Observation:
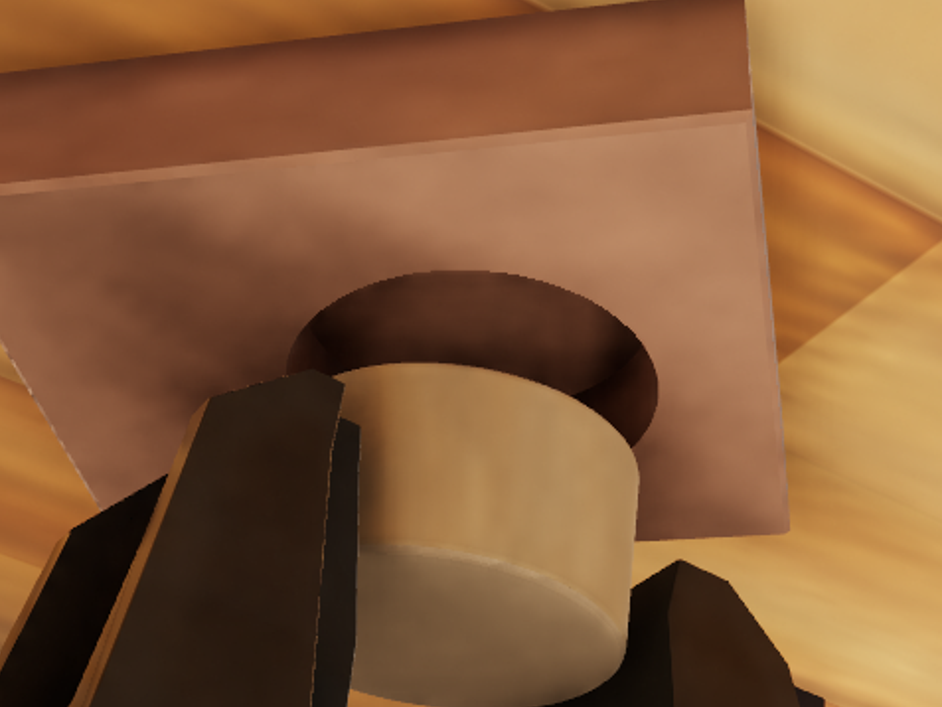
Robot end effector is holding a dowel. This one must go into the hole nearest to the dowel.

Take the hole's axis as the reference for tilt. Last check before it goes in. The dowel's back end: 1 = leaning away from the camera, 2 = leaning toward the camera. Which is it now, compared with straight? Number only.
1
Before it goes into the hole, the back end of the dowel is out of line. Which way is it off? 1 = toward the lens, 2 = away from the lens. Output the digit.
2
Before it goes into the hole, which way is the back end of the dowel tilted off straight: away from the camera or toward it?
The back end is tilted 6° away from the camera.
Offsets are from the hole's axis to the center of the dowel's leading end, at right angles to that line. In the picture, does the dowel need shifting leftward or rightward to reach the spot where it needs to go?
It needs shifting rightward.
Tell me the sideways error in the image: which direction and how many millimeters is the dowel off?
Left, 1 mm
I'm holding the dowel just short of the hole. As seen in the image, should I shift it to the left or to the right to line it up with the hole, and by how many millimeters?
To the right, 1 mm
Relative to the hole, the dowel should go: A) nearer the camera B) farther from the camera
A
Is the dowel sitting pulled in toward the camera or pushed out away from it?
Pushed out away from the camera, 3 mm.
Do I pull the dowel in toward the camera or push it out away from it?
Pull it in toward the camera, 3 mm.
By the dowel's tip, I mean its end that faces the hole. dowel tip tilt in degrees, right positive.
4
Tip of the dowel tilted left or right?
Right
